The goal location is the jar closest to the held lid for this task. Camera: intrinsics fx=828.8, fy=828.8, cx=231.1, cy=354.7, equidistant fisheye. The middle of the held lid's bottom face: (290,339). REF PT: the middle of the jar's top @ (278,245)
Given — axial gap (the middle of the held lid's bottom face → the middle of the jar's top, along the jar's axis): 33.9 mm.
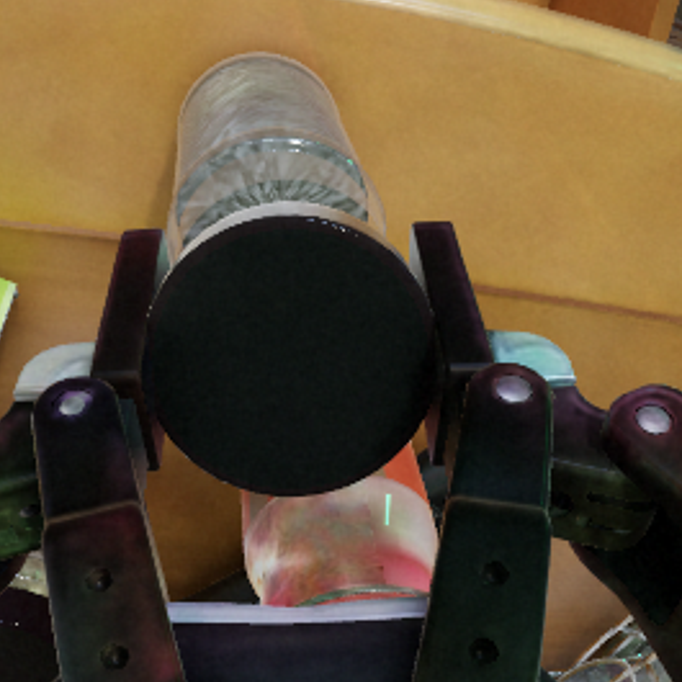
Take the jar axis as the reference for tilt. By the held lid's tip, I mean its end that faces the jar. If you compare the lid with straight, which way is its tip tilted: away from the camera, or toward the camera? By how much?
Away from the camera, 16 degrees
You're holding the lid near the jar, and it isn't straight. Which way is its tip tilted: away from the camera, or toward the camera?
away
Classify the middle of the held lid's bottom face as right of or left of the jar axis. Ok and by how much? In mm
0 mm
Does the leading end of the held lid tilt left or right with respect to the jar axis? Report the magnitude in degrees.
Right, 3 deg
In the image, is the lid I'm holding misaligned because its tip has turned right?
Yes
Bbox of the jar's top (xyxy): [166, 140, 388, 338]
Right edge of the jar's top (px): (388,228)
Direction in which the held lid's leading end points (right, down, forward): [0.07, -0.33, 0.94]
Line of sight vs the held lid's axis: 18 deg
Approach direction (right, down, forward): [-0.03, -0.56, 0.83]
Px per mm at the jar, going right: 5.1
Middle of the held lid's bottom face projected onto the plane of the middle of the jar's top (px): (275,245)
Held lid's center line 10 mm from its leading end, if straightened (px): (296,375)
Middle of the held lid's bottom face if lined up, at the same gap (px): (293,338)
